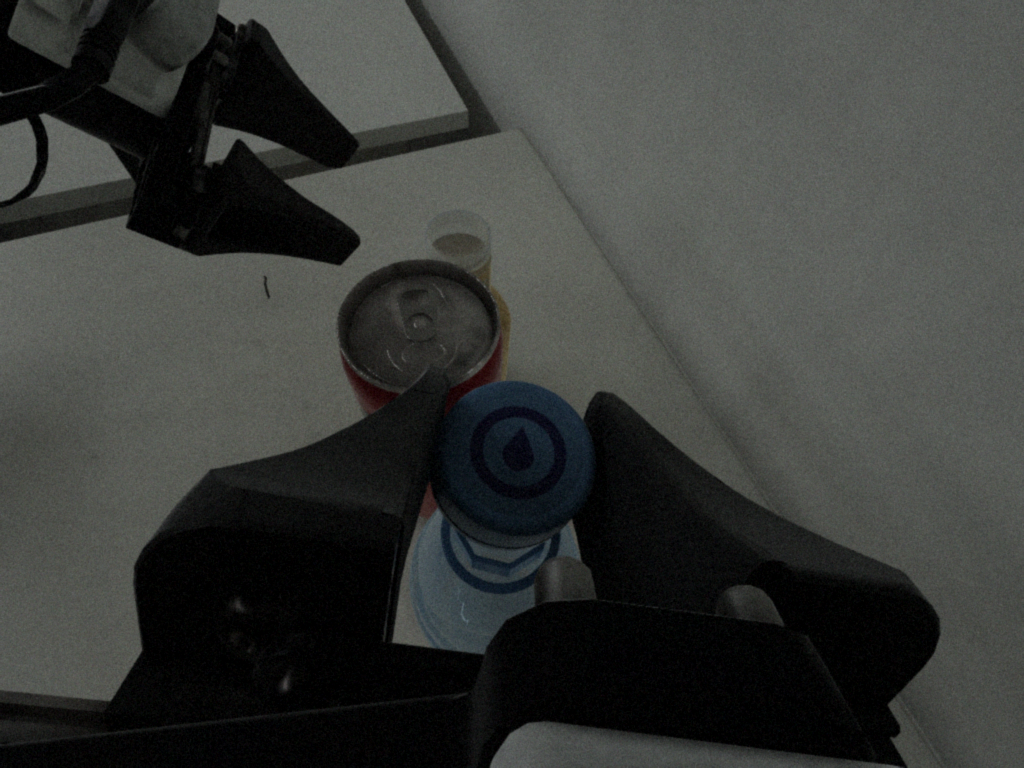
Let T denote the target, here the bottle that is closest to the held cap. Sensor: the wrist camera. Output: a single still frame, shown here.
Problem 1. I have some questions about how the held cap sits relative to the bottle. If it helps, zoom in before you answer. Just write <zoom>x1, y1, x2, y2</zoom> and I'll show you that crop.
<zoom>370, 320, 680, 630</zoom>
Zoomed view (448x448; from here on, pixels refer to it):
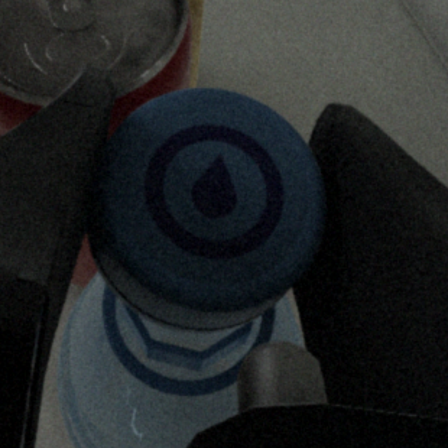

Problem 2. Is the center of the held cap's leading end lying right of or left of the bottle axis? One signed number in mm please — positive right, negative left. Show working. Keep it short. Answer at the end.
Bottom at [197, 221], bottle at [191, 286]
Gap along the axis ≈ 31.7 mm
Pushed straight on, it lands at [189, 285]
Its miss has a component of 1.5 px left
Scale that way ≈ 5.64 px/mm
Offset = 1.5 / 5.64 = 0.3 mm
Answer: -0.3

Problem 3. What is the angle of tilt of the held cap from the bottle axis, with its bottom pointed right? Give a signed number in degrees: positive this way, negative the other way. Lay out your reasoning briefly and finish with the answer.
Bottom at [197, 221]
10 mm back along its center line: [210, 197]
If it were straight, that would be at [200, 194]
The difference has a component of 10.6 px right
At about 7.61 px/mm, that's 10.6 / 7.61 = 1.4 mm
Its top leans asin(1.4 / 10) = 8° that way, so its bottom points left
Answer: -8

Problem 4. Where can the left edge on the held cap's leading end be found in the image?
[87, 203]

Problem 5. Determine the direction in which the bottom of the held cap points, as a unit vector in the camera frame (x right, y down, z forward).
[-0.18, 0.45, 0.87]

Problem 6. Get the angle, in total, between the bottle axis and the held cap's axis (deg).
8°
